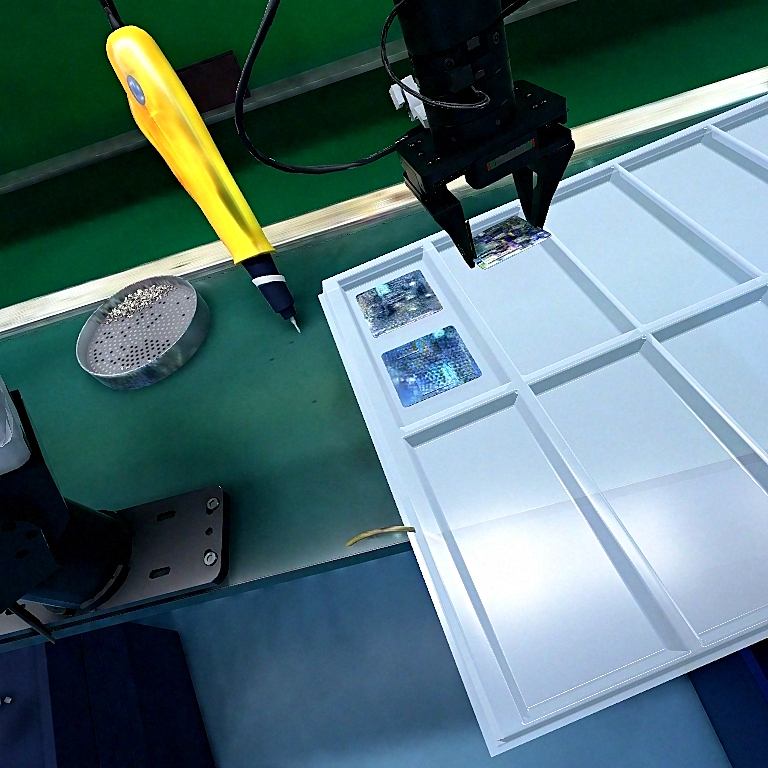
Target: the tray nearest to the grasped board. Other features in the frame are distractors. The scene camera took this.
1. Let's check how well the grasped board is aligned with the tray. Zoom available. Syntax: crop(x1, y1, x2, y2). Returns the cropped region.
crop(308, 10, 768, 470)
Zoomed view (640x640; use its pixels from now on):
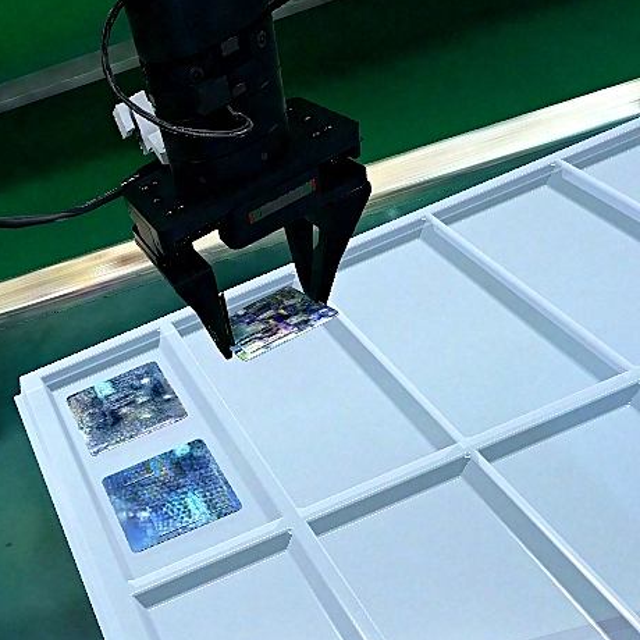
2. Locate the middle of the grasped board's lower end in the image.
[268, 321]
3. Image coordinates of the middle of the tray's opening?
[296, 374]
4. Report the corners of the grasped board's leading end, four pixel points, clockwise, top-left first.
[205, 328], [288, 286], [341, 314], [244, 362]
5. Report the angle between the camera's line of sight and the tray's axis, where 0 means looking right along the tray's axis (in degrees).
45 degrees
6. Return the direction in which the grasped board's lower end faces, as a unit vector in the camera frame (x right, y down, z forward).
[0.40, 0.72, 0.56]
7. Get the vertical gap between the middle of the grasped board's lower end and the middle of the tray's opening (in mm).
21 mm
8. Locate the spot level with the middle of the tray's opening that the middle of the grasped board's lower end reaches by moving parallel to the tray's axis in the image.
[268, 348]
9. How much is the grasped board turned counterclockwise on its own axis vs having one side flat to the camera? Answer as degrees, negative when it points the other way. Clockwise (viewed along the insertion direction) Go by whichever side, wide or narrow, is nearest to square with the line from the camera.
+18
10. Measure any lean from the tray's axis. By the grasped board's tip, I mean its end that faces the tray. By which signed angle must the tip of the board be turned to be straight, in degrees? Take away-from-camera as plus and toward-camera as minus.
+15°
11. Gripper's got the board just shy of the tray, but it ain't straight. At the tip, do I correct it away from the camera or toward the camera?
Away
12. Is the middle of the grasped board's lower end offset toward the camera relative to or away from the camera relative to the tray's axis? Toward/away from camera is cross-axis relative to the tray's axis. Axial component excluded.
Away
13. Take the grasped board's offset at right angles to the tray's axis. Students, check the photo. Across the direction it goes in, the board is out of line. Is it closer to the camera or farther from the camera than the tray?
Farther
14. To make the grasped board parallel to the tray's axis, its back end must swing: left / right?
Right
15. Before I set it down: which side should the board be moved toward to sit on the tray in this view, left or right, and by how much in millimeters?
Right, 16 millimeters
